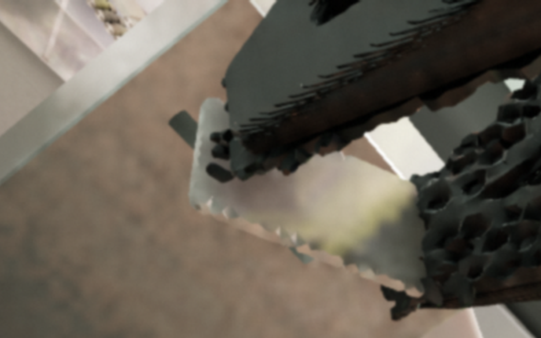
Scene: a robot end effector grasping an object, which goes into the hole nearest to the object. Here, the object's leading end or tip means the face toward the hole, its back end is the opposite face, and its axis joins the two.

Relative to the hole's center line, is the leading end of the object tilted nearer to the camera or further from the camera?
Nearer
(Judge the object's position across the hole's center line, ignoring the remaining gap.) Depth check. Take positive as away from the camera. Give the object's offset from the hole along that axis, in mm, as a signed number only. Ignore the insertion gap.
-22
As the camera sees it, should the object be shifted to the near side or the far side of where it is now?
the far side
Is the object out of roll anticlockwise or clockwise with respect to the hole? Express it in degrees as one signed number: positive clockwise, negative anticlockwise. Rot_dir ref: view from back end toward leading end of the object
-22
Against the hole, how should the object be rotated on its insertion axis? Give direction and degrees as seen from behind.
Clockwise 22°
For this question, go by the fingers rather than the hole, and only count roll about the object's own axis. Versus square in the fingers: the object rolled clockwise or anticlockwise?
Anticlockwise
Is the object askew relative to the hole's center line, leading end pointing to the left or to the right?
Left
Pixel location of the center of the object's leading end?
(316, 144)
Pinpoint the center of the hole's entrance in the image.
(247, 190)
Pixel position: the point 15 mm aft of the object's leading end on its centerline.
(318, 227)
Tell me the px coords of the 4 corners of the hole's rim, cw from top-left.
(166, 121), (183, 108), (321, 253), (305, 265)
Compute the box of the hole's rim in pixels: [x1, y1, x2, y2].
[166, 108, 321, 265]
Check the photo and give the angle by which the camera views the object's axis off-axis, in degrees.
39 degrees
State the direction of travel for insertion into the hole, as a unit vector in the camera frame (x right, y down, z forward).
[-0.13, -0.54, 0.83]
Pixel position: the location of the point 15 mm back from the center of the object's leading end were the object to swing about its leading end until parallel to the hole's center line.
(317, 196)
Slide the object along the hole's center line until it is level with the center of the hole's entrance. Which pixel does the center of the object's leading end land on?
(315, 58)
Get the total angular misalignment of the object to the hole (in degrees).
16 degrees
